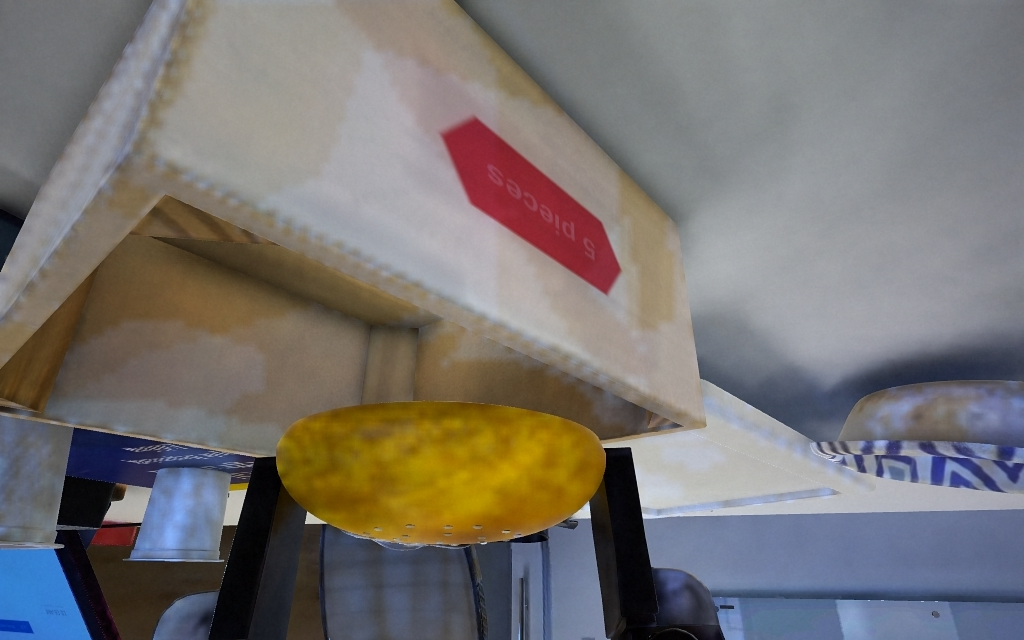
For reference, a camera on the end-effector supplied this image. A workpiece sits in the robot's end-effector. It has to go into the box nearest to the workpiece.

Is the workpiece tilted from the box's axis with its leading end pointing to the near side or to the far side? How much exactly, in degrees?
far side, 1.0°

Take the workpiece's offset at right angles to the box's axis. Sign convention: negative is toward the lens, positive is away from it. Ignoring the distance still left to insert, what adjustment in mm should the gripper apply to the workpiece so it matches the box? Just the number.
8.0

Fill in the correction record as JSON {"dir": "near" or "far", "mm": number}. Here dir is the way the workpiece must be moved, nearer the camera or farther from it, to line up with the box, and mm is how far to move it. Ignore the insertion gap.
{"dir": "far", "mm": 8.0}
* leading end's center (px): (447, 443)
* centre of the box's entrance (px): (339, 415)
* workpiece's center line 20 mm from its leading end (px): (442, 533)
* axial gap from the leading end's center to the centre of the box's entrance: 7.1 mm
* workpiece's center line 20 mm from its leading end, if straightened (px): (441, 533)
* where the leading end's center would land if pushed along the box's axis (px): (448, 414)
